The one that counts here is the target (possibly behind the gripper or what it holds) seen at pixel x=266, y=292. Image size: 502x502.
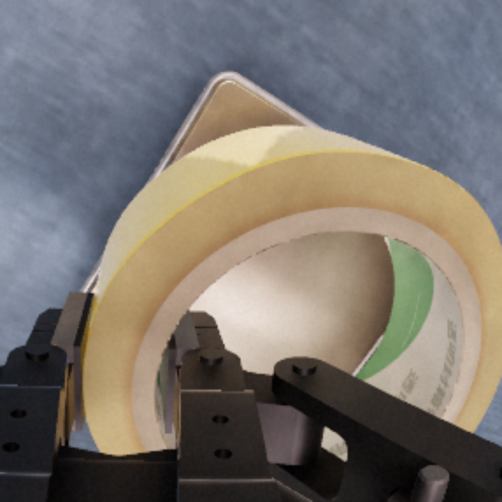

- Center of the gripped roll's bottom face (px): [276, 303]
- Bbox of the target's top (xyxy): [50, 70, 456, 453]
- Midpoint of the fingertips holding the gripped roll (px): [126, 336]
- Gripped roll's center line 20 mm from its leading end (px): [291, 332]
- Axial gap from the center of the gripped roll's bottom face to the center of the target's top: 9.3 mm
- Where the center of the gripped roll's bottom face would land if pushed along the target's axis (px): [268, 290]
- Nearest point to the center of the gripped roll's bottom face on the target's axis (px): [274, 304]
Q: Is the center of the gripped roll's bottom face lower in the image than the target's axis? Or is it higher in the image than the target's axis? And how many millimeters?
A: 0.5 mm higher
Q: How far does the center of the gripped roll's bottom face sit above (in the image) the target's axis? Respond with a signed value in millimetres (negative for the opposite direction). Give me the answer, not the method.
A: 0.5
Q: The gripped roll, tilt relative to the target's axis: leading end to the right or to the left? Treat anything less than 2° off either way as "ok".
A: Right
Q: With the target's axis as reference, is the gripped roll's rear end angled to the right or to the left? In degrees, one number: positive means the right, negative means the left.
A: -4
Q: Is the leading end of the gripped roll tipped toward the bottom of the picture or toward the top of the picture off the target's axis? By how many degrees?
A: 1° down
